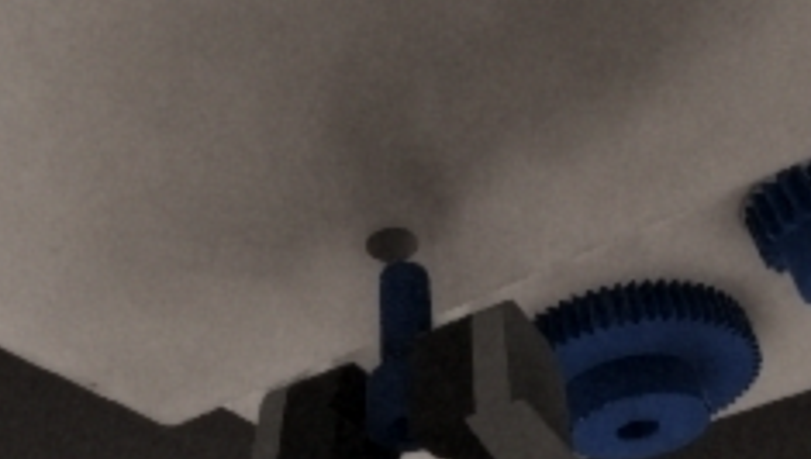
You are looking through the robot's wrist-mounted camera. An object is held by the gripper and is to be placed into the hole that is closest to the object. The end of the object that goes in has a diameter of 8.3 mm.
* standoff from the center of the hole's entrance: 6.8 mm
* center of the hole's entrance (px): (392, 246)
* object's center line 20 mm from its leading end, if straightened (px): (412, 383)
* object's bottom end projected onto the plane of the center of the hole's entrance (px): (402, 245)
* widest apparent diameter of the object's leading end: 50 px
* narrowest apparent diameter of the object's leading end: 33 px
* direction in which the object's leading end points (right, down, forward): [-0.07, -0.73, 0.68]
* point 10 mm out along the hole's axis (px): (395, 293)
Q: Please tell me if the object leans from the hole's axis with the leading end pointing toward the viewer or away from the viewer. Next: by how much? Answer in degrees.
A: away, 4°
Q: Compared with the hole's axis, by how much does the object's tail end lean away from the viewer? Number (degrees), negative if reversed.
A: -4
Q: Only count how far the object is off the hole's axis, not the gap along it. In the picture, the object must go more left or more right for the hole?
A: More left
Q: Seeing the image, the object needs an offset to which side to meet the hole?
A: The left
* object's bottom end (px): (404, 277)
